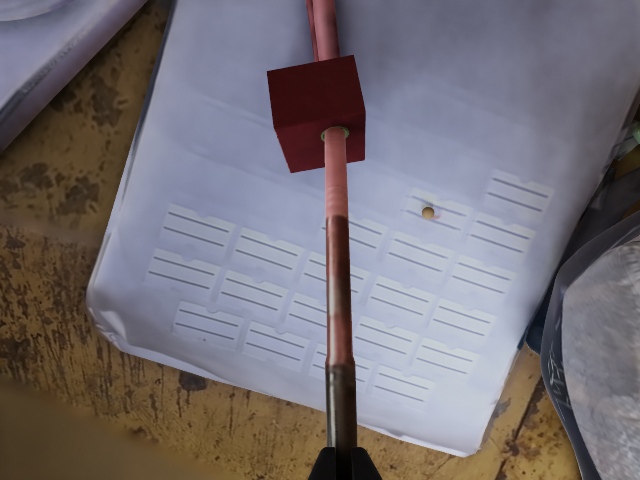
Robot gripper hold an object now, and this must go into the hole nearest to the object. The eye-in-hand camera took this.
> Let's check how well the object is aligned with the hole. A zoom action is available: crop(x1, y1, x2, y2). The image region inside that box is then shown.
crop(290, 90, 430, 230)
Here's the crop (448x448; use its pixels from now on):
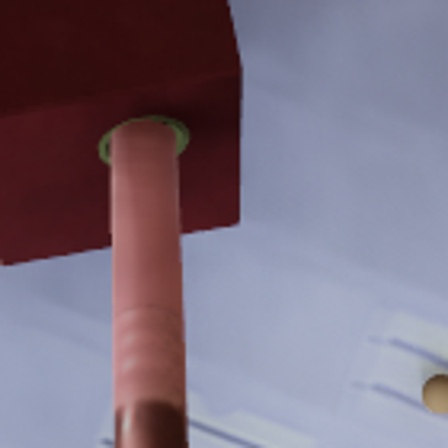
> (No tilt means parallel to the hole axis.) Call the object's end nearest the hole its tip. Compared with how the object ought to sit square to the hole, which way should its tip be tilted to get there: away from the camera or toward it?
Toward it
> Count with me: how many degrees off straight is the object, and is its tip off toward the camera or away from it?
2.5 degrees, away from the camera.
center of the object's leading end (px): [143, 131]
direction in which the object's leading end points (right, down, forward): [-0.01, -0.94, 0.34]
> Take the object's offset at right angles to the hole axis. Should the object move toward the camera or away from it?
away
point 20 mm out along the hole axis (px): [174, 314]
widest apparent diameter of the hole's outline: 77 px
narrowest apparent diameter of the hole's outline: 42 px
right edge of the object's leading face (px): [176, 128]
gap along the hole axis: 1.3 mm
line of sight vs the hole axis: 57.8°
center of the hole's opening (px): [144, 143]
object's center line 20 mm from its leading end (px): [147, 306]
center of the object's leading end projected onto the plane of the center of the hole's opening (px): [141, 120]
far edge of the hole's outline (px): [147, 164]
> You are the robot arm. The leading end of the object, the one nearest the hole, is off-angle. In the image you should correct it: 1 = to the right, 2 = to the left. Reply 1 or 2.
2
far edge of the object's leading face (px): [146, 150]
